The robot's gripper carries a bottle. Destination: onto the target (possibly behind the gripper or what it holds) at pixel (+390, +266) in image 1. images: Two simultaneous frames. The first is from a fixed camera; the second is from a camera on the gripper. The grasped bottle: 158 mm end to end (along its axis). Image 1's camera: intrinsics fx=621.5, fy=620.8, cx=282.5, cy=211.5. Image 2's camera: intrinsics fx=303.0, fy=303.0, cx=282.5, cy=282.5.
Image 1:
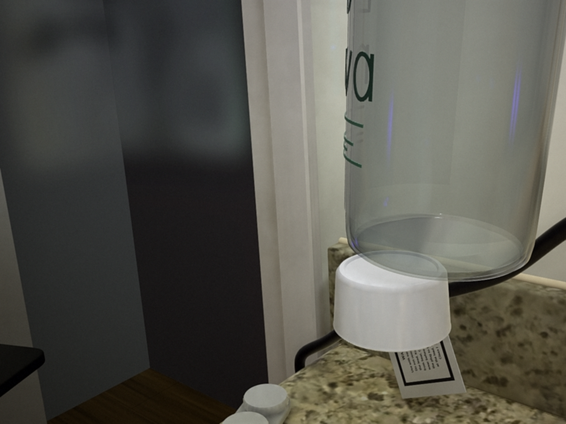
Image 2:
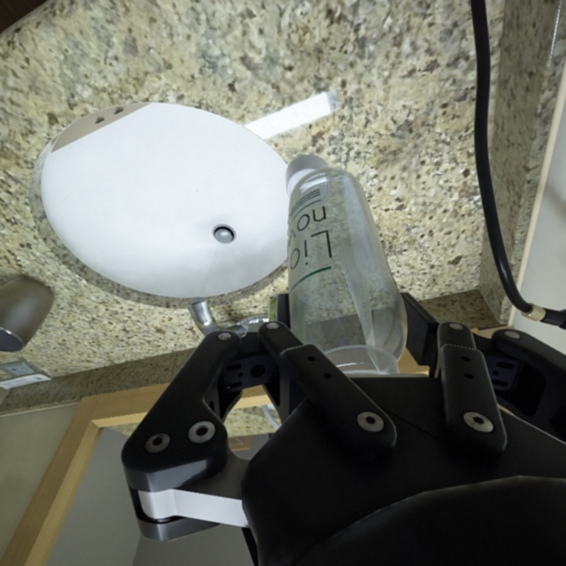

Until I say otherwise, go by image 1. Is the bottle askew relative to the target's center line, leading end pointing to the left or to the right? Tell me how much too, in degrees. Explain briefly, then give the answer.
Leading end at [435, 246]
50 mm back along its center line: [449, 82]
If it were straight, that would be at [437, 81]
The difference has a component of 11.7 px to the right
At about 3.63 px/mm, that's 11.7 / 3.63 = 3.2 mm
Its rear end leans asin(3.2 / 50) = 4° that way, so its leading end points to the left
So: left, 4 degrees
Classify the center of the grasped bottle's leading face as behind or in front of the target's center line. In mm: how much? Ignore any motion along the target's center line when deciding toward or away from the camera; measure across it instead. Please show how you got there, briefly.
Image 1: leading end at [435, 246], target at [390, 266]
Image 2: leading end at [326, 200], target at [308, 189]
Let g be the gap along the axis, d the offset away from image 1's camera, and s the offset to the right in image 1
s ≈ 13.6 mm
In image 1 it looks 6.3 mm out along the axis: 0.93 g + 0.36 d - 0.01 s = 6.3
In image 2 it looks 8.8 mm out along the axis: 0.48 g - 0.61 d + 0.63 s = 8.8
Solving: g = 5.4 mm, d = 3.9 mm
So: behind, 3.9 mm
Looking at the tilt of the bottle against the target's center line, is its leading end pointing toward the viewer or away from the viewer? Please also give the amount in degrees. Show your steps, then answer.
If it were straight, the bottle would be seen about 71° from end-on
It's seen about 69° from end-on
Its rear end leans 71 - 69 = 2° toward the viewer, so its leading end points away from the viewer
So: away, 2 degrees
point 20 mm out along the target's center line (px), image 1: [390, 204]
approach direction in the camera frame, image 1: [0.06, 0.96, 0.27]
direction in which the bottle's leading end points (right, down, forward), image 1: [0.00, 0.95, 0.32]
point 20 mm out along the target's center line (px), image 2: [309, 203]
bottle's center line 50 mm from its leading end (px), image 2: [333, 245]
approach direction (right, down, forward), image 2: [0.03, -0.71, 0.70]
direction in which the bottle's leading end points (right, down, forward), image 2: [0.00, -0.76, 0.65]
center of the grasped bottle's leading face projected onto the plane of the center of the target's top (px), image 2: [325, 196]
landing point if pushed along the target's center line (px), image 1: [435, 263]
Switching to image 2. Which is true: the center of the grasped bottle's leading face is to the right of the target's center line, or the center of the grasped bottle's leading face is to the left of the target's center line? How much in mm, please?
right, 11.9 mm
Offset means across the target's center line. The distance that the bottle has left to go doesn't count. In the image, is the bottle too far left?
No
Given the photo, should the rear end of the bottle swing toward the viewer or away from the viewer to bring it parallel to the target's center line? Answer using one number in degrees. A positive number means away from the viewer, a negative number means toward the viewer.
-4
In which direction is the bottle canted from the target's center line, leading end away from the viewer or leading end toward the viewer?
toward
